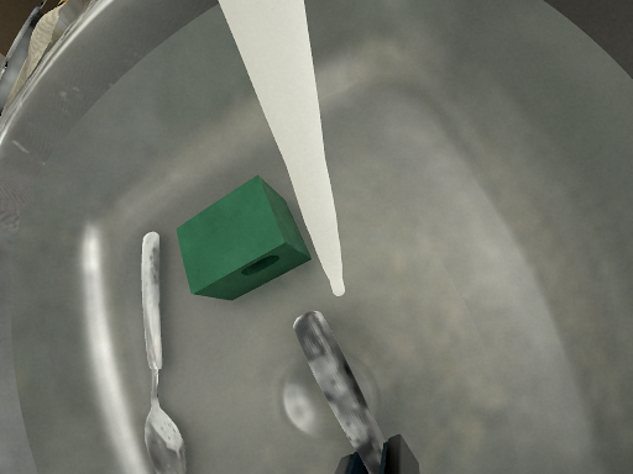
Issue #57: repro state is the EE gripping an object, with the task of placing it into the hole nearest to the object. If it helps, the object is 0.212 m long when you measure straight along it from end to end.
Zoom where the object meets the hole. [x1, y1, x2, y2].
[130, 210, 390, 470]
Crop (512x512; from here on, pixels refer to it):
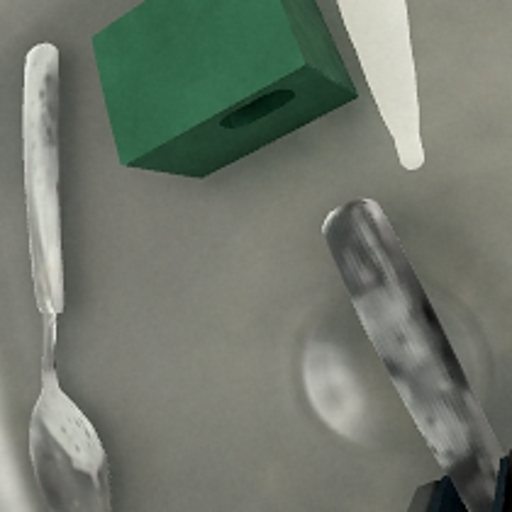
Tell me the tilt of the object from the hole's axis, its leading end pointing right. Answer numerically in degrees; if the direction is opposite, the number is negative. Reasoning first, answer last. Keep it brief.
Leading end at (345, 206)
50 mm back along its center line: (436, 392)
If it were straight, that would be at (427, 393)
The difference has a component of 7.7 px right
At about 4.37 px/mm, that's 7.7 / 4.37 = 1.8 mm
Its back end leans asin(1.8 / 50) = 2° that way, so its leading end points left
So: -2
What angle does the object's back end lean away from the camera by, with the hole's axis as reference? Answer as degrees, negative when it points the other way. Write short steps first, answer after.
If it were straight, the object would be seen about 80° from end-on
It's seen about 74° from end-on
Its back end leans 80 - 74 = 6° towards the camera, so its leading end points away from the camera
So: -6
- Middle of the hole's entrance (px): (257, 109)
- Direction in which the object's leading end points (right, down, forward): [-0.42, -0.77, 0.48]
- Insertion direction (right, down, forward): [-0.39, -0.84, 0.38]
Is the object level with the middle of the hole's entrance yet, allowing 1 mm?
No
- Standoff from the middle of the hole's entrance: 30.7 mm
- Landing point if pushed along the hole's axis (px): (300, 98)
